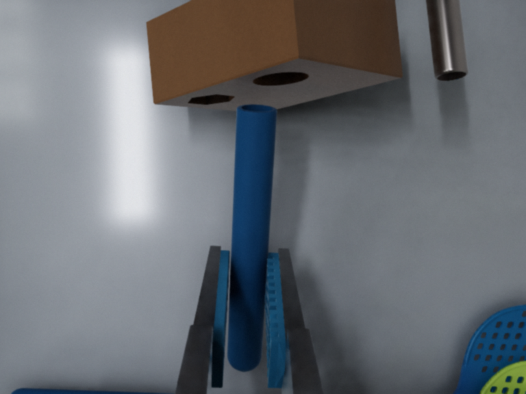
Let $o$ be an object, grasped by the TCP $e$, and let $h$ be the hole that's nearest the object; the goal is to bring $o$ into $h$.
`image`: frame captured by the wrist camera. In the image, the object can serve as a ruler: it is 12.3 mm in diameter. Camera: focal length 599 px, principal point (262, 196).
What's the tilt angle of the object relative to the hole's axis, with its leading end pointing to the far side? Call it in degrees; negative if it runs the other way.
-22

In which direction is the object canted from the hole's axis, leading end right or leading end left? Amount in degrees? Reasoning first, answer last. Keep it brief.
Leading end at (256, 108)
50 mm back along its center line: (249, 256)
If it were straight, that would be at (272, 272)
The difference has a component of 23.7 px left
At about 3.16 px/mm, that's 23.7 / 3.16 = 7.5 mm
Its rear end leans asin(7.5 / 50) = 9° that way, so its leading end points right
=> right, 9 degrees

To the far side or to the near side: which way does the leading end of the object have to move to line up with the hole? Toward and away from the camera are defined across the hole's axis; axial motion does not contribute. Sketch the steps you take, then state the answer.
Leading end at (256, 108), hole at (280, 79)
Gap along the axis ≈ 7.6 mm
Pushed straight in, it lands at (254, 83)
Its miss has a component of 1.6 px to the far side
Scale that way ≈ 0.72 px/mm
Offset = 1.6 / 0.72 = 2.2 mm
=> near side
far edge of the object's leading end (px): (258, 104)
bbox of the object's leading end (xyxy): [236, 103, 277, 112]
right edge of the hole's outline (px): (308, 76)
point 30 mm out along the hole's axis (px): (290, 178)
